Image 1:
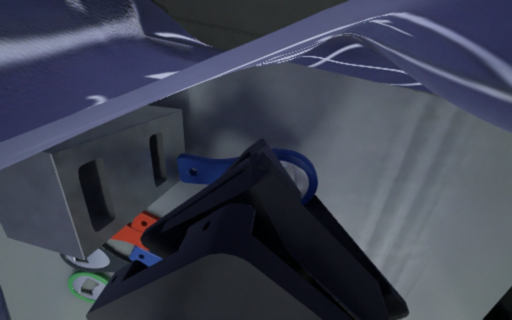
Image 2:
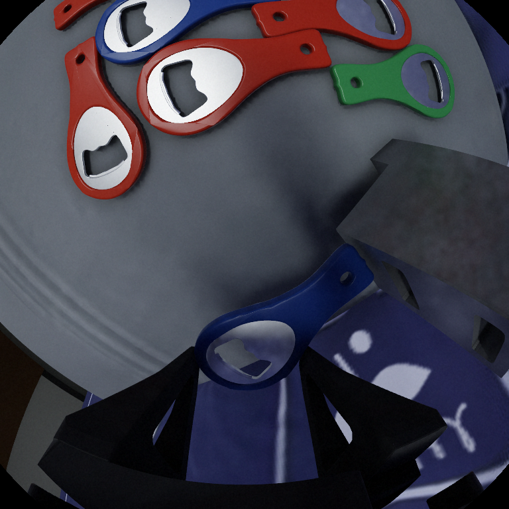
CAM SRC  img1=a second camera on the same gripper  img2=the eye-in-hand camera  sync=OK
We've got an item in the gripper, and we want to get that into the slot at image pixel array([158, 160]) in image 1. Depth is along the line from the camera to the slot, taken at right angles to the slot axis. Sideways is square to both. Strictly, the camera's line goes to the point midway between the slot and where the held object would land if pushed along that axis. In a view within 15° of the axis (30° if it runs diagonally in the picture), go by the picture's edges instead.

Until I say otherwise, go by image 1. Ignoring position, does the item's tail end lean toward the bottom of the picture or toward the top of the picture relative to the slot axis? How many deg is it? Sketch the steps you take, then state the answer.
Leading end at (178, 167)
50 mm back along its center line: (249, 177)
If it were straight, that would be at (247, 179)
The difference has a component of 2.1 px toward the top of the picture
At about 1.51 px/mm, that's 2.1 / 1.51 = 1.4 mm
Its tail end leans asin(1.4 / 50) = 2° that way, so its leading end points toward the bottom of the picture
So: up, 2°
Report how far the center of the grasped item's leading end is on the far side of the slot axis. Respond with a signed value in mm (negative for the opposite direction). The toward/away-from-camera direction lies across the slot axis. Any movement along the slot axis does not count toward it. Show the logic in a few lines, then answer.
Image 1: leading end at (178, 167), slot at (158, 160)
Image 2: leading end at (363, 258), slot at (403, 287)
Let g be the gap along the axis, d the offset away from image 1's camera, and s the offset downward in image 1
s ≈ 2.5 mm
In image 1 it looks 13.6 mm out along the axis: 0.82 g + 0.57 d - 0.01 s = 13.6
In image 2 it looks -21.6 mm across the axis (down is positive): -1.0 d - 0.06 s = -21.6
Solving: g = 1.7 mm, d = 21.5 mm
So: 21.5
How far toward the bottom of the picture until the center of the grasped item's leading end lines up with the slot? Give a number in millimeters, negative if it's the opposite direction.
-2.5
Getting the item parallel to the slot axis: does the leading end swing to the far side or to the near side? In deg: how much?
far side, 7°
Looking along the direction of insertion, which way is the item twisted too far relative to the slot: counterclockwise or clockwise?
counterclockwise
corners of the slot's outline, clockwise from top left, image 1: (148, 136), (161, 131), (167, 179), (155, 188)
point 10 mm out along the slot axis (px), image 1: (173, 162)
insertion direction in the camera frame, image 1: [-0.97, -0.15, 0.21]
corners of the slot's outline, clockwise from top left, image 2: (379, 259), (402, 271), (421, 311), (403, 299)
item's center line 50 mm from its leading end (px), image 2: (278, 332)
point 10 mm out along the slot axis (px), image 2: (388, 306)
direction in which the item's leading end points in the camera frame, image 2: [0.72, -0.67, -0.17]
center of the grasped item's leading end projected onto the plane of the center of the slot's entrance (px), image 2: (365, 255)
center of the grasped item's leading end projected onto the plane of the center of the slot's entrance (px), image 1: (176, 167)
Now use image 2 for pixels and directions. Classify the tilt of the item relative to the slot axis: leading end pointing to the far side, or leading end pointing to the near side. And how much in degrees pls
near side, 3°
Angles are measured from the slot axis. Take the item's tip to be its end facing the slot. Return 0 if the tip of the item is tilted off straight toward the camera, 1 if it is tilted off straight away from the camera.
0
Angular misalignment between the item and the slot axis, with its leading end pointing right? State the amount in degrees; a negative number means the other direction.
7
